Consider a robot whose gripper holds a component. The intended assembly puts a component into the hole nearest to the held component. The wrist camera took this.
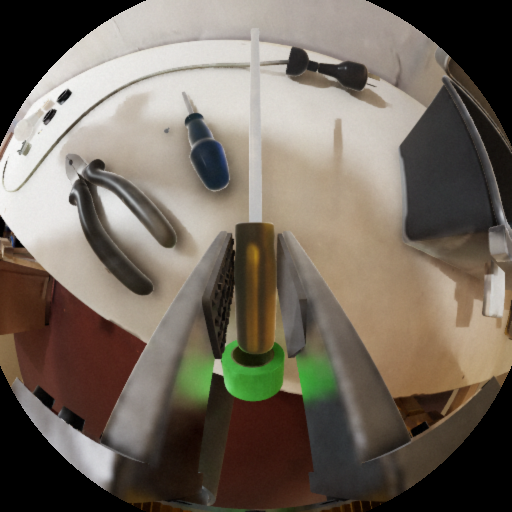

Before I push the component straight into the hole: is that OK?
Not yet. Move the component 1.9 mm left and 4.1 mm closer to the camera. Then push it straight in.
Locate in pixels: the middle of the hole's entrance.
(252, 353)
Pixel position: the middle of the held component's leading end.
(255, 347)
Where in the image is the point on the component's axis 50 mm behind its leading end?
(255, 255)
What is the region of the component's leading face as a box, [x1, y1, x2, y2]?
[239, 338, 271, 356]
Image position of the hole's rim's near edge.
(252, 366)
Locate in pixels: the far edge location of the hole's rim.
(252, 342)
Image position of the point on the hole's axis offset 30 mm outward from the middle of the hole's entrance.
(250, 302)
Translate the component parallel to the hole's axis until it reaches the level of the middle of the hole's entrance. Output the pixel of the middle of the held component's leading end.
(255, 349)
